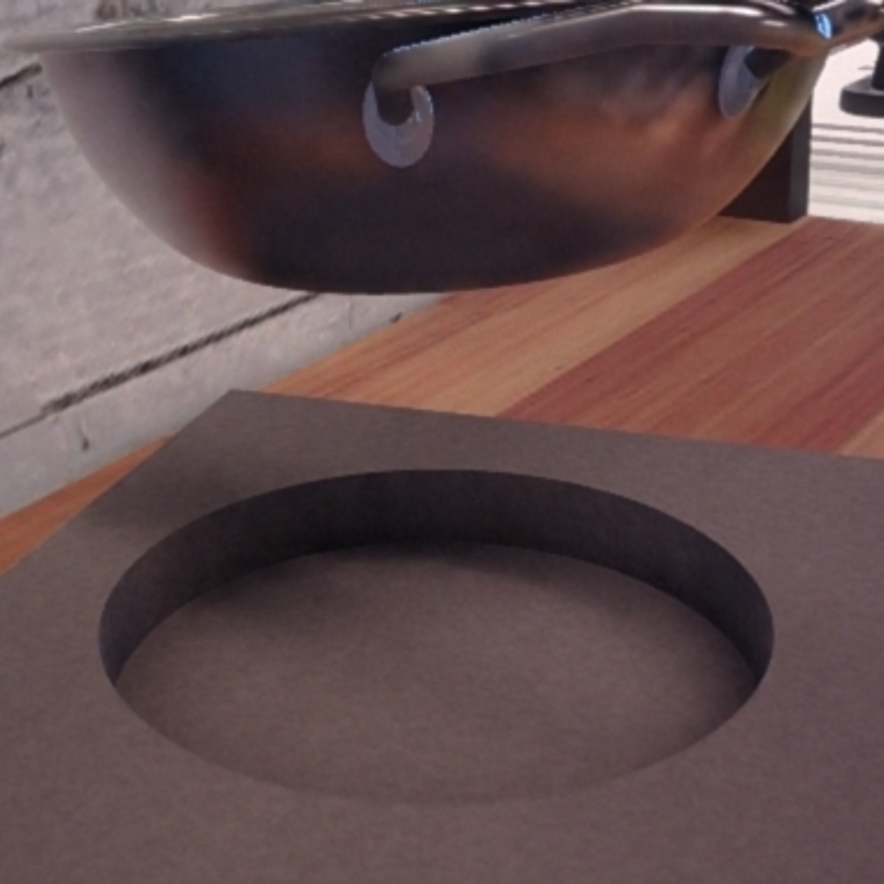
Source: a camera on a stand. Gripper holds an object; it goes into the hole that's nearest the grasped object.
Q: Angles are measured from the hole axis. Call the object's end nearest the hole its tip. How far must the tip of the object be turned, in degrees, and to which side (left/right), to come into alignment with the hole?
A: 2 degrees, left

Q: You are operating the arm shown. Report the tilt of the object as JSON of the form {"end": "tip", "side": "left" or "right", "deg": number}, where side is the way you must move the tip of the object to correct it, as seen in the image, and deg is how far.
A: {"end": "tip", "side": "left", "deg": 2}

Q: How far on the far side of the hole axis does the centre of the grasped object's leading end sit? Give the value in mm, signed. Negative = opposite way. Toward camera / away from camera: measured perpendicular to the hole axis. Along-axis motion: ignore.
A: +20.0

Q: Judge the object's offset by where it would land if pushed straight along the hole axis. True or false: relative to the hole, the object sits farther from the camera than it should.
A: True

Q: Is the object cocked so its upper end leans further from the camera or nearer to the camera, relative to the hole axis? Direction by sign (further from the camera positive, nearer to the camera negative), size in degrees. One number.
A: +6

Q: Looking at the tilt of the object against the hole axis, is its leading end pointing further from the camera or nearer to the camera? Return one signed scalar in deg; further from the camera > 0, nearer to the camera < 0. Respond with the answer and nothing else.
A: -6

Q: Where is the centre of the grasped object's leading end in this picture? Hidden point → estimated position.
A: (442, 258)

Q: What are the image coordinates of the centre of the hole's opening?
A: (428, 603)

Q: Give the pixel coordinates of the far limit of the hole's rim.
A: (428, 469)

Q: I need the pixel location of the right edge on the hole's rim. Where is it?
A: (767, 602)

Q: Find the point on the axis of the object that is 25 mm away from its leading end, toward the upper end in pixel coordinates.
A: (431, 39)

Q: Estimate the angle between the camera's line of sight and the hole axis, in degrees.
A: 61°

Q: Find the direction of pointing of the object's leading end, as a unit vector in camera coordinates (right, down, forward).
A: [0.09, 0.93, 0.36]

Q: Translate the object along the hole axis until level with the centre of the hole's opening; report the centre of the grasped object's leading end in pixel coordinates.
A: (443, 529)
